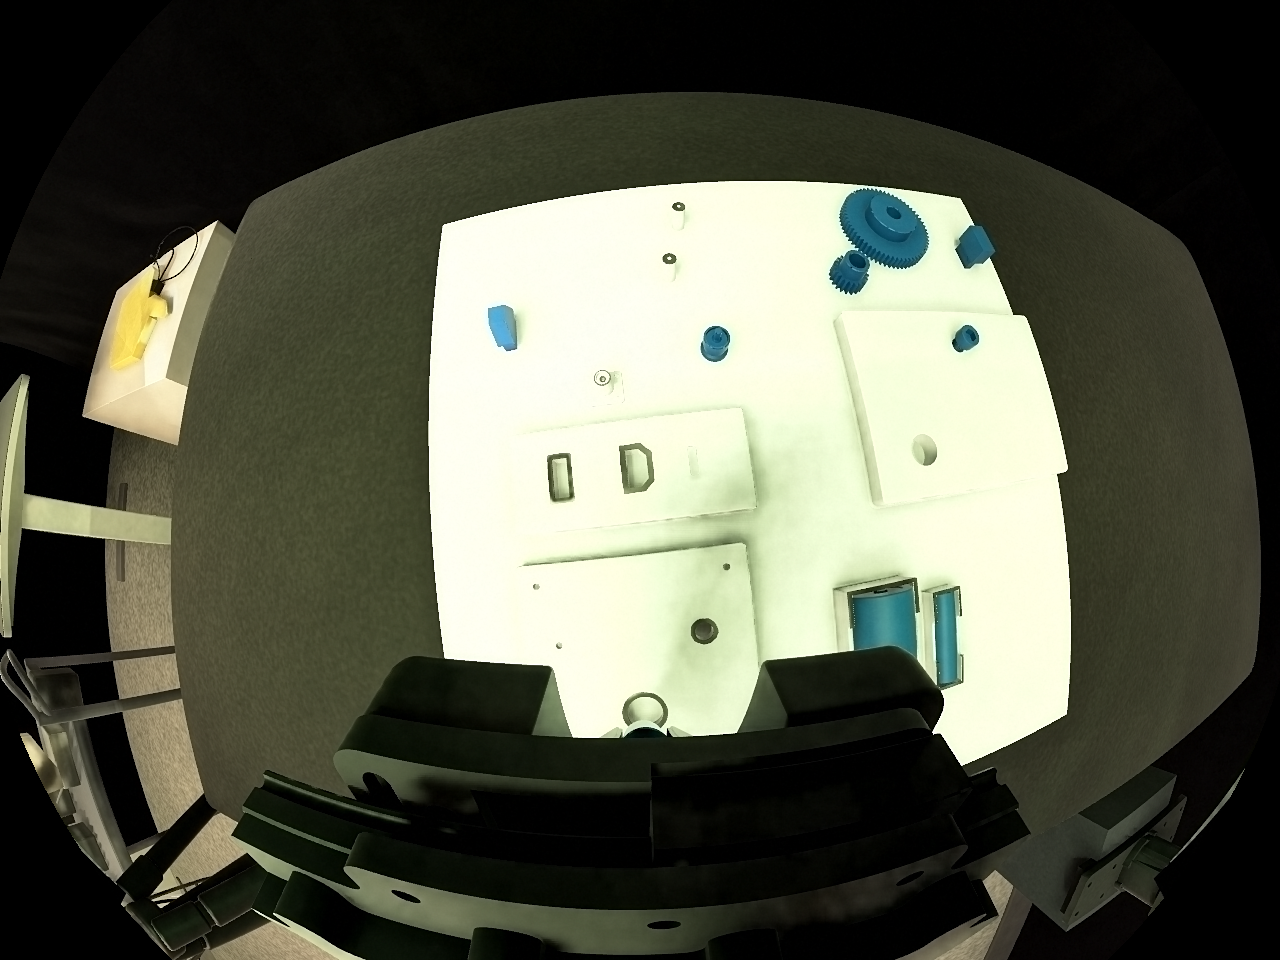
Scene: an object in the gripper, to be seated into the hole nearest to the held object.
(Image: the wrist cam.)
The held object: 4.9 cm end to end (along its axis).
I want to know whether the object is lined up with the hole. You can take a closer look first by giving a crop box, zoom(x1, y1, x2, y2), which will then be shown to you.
zoom(580, 650, 710, 780)
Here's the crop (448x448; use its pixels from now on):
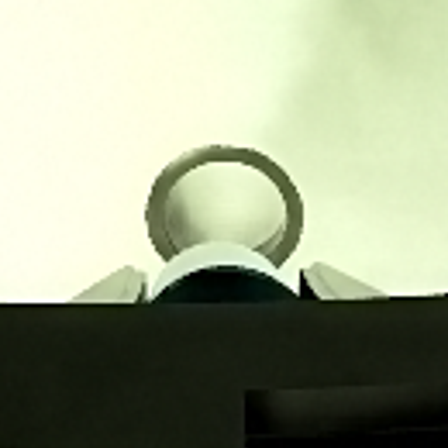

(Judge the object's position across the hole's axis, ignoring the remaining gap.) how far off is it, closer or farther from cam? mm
closer, 1.8 mm

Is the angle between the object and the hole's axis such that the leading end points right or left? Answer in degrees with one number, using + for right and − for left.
-1.2

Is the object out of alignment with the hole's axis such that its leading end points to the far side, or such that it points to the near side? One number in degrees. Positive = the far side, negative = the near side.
18.5

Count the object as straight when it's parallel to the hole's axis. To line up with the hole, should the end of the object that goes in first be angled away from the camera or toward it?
toward

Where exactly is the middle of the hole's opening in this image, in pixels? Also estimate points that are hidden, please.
(225, 218)

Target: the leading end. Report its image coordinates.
(219, 307)

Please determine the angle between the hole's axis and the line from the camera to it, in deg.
20.1

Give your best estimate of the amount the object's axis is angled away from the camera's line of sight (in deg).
5.0

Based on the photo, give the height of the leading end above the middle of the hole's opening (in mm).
36.5

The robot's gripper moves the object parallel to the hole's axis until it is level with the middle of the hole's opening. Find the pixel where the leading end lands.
(229, 206)

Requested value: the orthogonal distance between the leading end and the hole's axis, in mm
1.9
